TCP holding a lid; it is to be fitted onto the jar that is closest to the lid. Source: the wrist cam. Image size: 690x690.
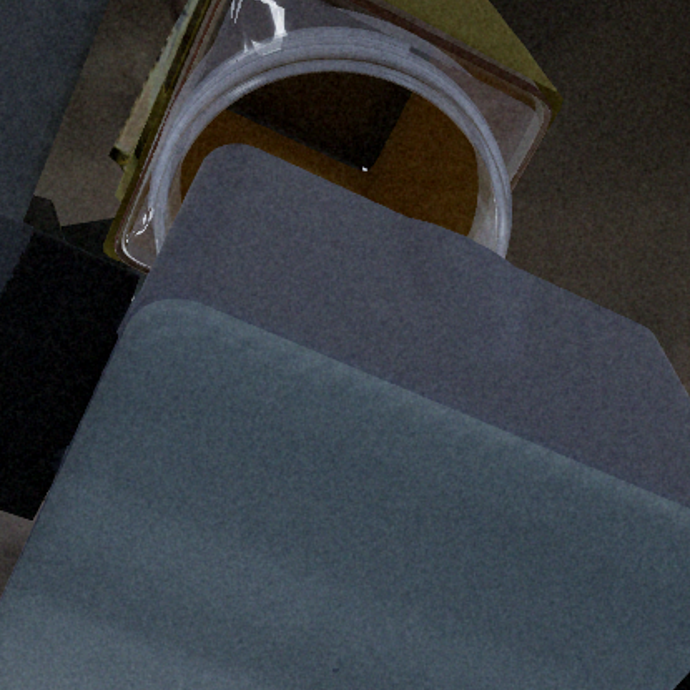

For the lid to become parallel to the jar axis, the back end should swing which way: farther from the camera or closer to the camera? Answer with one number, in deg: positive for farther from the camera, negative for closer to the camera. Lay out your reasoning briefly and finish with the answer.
Leading end at [344, 426]
30 mm back along its center line: [337, 628]
If it were straight, that would be at [355, 605]
The difference has a component of 23.3 px farther from the camera
At about 9.12 px/mm, that's 23.3 / 9.12 = 2.6 mm
Its back end leans asin(2.6 / 30) = 5° that way, so its leading end points closer to the camera
Answer: -5
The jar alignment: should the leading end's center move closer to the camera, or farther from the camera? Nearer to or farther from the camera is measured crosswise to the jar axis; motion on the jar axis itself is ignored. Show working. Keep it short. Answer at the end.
Leading end at [344, 426], jar at [333, 238]
Gap along the axis ≈ 37.2 mm
Pushed straight on, it lands at [335, 288]
Its miss has a component of 49.9 px farther from the camera
Scale that way ≈ 6.78 px/mm
Offset = 49.9 / 6.78 = 7.4 mm
Answer: closer
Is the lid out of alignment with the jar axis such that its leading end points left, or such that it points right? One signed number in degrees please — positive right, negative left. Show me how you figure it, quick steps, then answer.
Leading end at [344, 426]
30 mm back along its center line: [337, 628]
If it were straight, that would be at [355, 605]
The difference has a component of 20.0 px left
At about 11.58 px/mm, that's 20.0 / 11.58 = 1.7 mm
Its back end leans asin(1.7 / 30) = 3° that way, so its leading end points right
Answer: 3
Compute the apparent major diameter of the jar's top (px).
358 px
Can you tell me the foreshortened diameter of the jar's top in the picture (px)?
332 px
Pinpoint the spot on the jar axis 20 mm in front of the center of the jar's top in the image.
[337, 299]
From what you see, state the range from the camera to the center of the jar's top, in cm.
15.7 cm
